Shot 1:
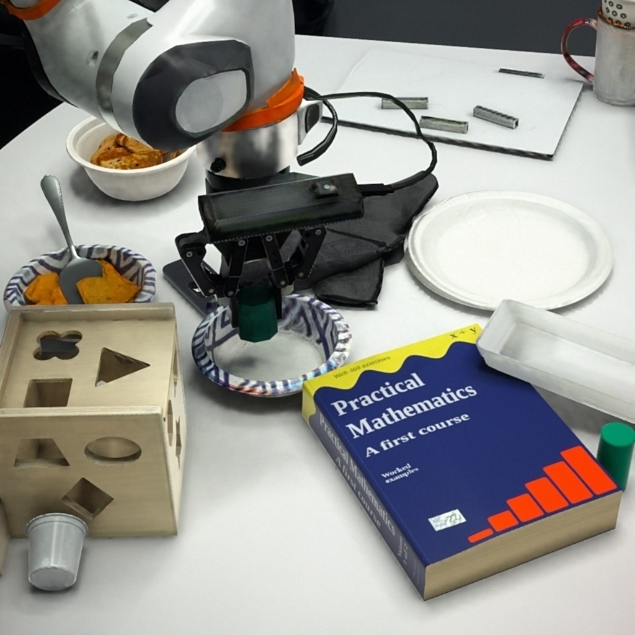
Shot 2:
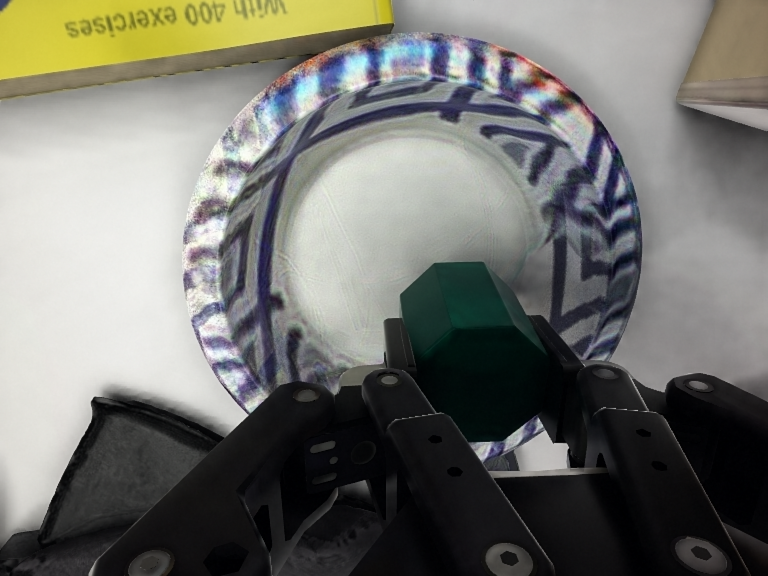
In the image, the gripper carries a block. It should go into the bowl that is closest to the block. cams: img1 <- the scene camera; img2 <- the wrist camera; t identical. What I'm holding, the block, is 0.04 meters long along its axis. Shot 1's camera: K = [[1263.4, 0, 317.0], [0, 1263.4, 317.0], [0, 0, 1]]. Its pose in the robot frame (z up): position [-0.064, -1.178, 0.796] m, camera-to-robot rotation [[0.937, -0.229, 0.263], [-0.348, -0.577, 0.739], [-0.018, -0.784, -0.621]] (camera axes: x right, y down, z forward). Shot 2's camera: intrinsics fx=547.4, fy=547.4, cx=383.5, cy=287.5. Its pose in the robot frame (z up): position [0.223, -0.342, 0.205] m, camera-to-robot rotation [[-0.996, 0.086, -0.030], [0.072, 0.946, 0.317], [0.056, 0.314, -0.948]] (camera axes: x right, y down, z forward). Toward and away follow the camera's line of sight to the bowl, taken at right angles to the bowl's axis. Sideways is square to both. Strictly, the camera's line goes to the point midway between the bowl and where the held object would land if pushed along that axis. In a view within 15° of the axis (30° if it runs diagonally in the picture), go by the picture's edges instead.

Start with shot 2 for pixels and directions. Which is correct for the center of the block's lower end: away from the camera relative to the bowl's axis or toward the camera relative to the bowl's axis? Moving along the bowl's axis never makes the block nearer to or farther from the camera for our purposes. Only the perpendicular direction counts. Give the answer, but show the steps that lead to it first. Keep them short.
Shot 2: leading end at [455, 313], bowl at [419, 287]
Shot 1: leading end at [257, 332], bowl at [271, 337]
Let g be the gap along the axis, d the offset away from shot 2's camera, and s the offset to the right in shot 2
s ≈ 7.4 mm
In shot 2 it looks 11.9 mm out along the axis: 0.33 g + 0.94 d - 0.06 s = 11.9
In shot 1 it looks 5.9 mm out along the axis: 0.78 g + 0.51 d - 0.38 s = 5.9
Solving: g = 3.4 mm, d = 12.0 mm
Final answer: away
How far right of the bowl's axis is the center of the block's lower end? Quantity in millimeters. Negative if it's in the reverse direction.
7.4
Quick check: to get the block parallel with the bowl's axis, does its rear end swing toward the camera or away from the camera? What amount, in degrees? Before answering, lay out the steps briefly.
If it were straight, the block would be seen about 23° from end-on
It's seen about 31° from end-on
Its rear end leans 31 - 23 = 8° away from the camera, so its leading end points toward the camera
Final answer: toward, 8 degrees
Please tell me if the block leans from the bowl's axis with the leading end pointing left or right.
right
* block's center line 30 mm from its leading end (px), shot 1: [254, 304]
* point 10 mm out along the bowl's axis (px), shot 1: [270, 329]
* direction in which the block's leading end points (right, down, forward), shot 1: [0.06, 0.86, 0.50]
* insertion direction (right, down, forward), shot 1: [0.02, 0.78, 0.62]
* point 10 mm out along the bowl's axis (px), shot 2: [423, 297]
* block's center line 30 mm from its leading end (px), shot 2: [473, 366]
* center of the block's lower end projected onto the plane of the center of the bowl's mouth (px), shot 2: [453, 309]
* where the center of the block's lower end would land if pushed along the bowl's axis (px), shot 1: [257, 334]
